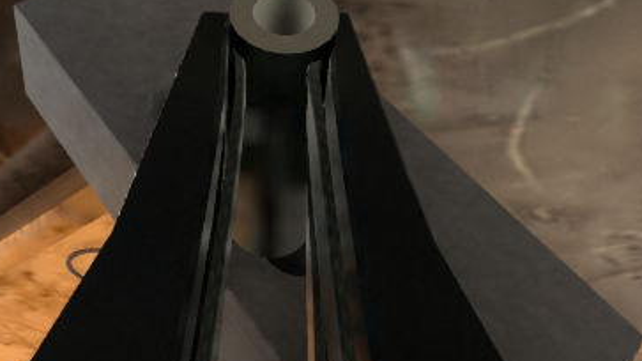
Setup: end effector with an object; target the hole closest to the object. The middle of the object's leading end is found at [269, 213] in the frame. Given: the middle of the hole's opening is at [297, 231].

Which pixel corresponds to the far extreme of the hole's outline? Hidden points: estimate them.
[308, 193]
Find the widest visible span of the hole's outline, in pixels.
89
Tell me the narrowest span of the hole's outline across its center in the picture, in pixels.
79
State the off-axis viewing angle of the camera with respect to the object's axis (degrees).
33
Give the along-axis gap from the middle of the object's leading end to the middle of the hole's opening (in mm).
14
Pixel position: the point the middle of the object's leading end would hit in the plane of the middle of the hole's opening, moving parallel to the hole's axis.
[258, 253]
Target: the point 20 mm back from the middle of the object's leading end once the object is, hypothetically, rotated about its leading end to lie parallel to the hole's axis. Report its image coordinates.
[287, 145]
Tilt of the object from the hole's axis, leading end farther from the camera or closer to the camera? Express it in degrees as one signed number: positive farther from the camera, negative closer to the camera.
-6
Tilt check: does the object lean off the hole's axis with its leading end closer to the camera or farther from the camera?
Closer
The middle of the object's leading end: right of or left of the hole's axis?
Left
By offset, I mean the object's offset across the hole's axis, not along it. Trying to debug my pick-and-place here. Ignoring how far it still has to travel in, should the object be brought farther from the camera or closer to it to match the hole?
Farther
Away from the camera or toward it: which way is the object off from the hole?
toward
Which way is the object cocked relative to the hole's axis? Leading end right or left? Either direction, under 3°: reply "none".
Right
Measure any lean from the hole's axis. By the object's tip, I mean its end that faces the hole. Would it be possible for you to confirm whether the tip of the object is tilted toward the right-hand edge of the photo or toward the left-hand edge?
It is tilted toward the right-hand edge.
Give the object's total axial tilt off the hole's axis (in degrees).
9
